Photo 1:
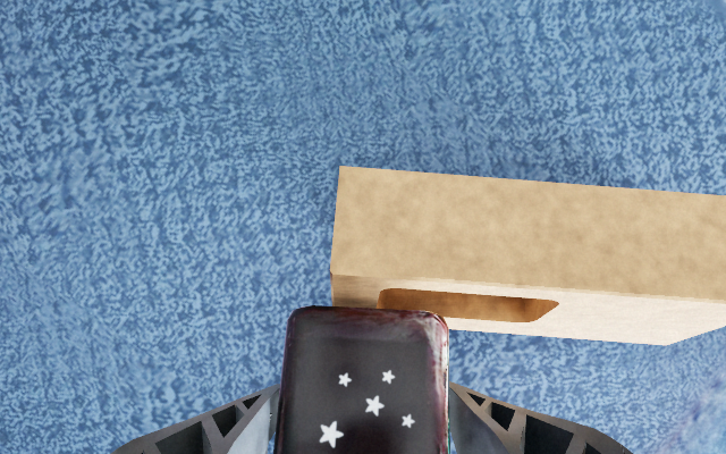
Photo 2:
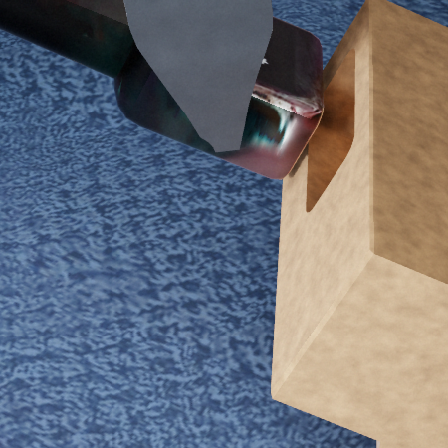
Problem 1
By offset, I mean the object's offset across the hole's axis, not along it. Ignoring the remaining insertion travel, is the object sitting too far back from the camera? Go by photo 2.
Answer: Yes.
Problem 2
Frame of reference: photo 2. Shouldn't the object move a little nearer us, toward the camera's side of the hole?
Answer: Yes
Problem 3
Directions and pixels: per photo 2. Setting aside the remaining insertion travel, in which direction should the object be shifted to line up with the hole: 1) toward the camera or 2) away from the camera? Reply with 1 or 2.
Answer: 1
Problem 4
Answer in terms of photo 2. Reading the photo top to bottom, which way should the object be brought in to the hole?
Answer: Toward the bottom
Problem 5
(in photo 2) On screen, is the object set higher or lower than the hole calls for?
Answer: higher
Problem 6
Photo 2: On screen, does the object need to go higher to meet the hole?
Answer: No
